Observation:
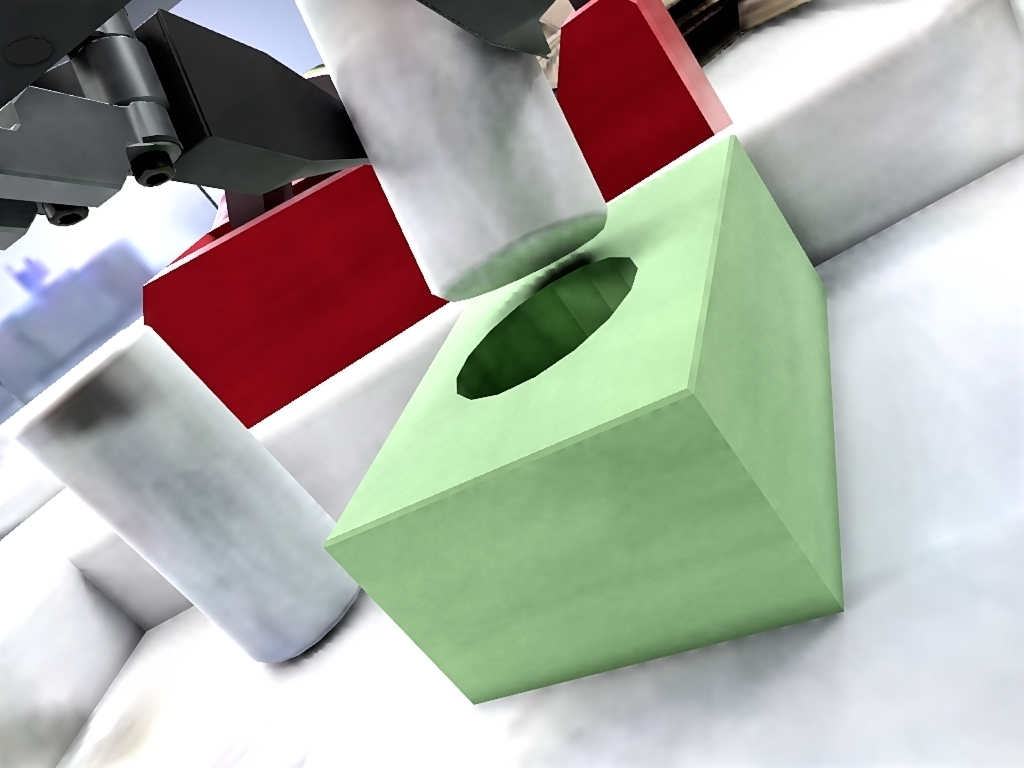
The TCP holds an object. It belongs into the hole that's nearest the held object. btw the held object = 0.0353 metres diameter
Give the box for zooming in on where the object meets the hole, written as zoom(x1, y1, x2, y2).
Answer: zoom(170, 0, 770, 600)
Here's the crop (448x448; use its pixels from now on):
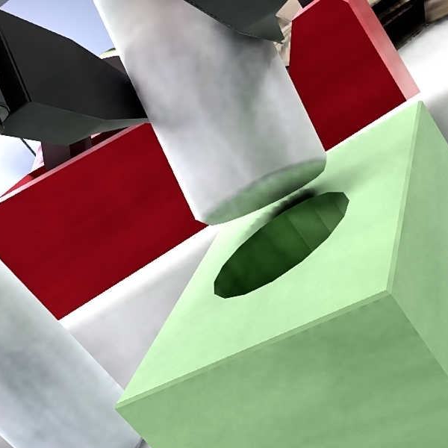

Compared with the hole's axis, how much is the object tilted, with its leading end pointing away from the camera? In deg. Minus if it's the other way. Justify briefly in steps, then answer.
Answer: If it were straight, the object would be seen about 76° from end-on
It's seen about 98° from end-on
Its back end leans 98 - 76 = 22° away from the camera, so its leading end points towards the camera
Answer: -22

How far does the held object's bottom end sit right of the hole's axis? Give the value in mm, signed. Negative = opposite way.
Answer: 3.9

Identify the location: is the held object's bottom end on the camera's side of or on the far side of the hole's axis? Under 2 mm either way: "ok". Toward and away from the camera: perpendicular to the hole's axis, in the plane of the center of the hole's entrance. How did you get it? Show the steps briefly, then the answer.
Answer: Leading end at [265, 197], hole at [278, 242]
Gap along the axis ≈ 7.4 mm
Pushed straight in, it lands at [282, 220]
Its miss has a component of 15.4 px away from the camera
Scale that way ≈ 1.24 px/mm
Offset = 15.4 / 1.24 = 12.4 mm
Answer: far side

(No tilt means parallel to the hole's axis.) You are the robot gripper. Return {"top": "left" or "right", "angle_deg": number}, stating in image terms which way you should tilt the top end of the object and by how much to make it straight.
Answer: {"top": "left", "angle_deg": 11}

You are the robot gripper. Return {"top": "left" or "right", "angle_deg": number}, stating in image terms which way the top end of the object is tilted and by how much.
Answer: {"top": "right", "angle_deg": 11}
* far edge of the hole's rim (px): [265, 223]
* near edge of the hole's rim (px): [295, 266]
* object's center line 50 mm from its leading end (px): [180, 16]
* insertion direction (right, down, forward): [0.58, 0.74, 0.34]
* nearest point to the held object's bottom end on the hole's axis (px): [260, 218]
